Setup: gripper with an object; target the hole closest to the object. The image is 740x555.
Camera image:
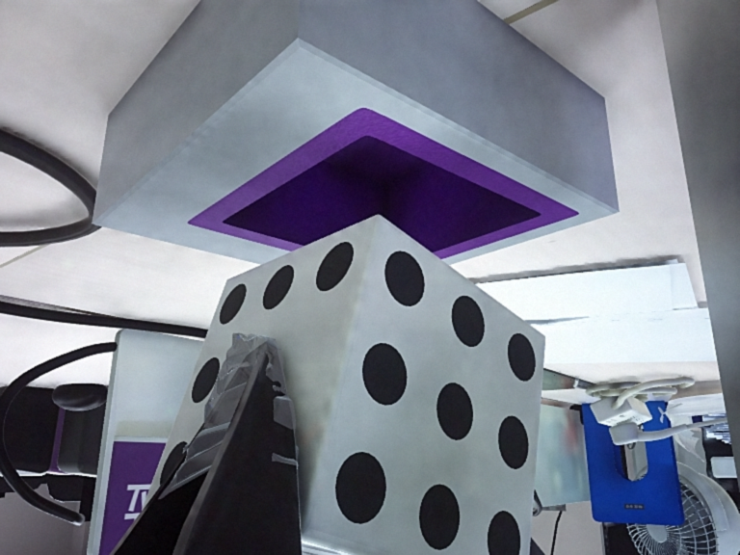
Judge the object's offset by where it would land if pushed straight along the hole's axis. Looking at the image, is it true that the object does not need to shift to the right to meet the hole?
Yes
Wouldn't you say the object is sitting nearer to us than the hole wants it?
Yes
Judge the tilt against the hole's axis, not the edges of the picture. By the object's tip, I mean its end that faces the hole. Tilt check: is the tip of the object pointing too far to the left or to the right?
right
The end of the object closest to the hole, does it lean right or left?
It leans right.
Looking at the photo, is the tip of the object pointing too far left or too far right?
It's pointing too far right.
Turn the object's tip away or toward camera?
toward
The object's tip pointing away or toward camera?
away
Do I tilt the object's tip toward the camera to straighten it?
Yes.
